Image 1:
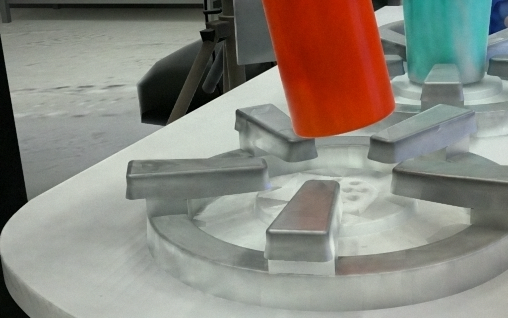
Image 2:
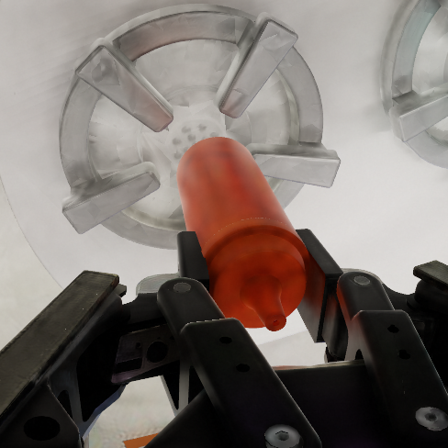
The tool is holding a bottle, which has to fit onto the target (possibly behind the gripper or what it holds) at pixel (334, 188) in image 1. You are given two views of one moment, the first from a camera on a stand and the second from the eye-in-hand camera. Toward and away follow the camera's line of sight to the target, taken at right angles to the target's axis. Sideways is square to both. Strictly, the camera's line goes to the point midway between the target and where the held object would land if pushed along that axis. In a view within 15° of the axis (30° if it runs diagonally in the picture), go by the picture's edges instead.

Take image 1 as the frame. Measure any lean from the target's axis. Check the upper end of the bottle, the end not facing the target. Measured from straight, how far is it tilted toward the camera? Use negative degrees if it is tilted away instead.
-3°

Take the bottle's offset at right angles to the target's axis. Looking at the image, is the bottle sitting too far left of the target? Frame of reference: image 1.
No

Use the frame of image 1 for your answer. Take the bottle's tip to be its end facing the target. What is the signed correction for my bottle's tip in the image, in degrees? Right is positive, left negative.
-13°

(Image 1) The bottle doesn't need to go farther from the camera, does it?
No, it doesn't.

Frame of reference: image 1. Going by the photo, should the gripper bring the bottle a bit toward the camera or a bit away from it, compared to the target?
A bit toward the camera, 2 mm.
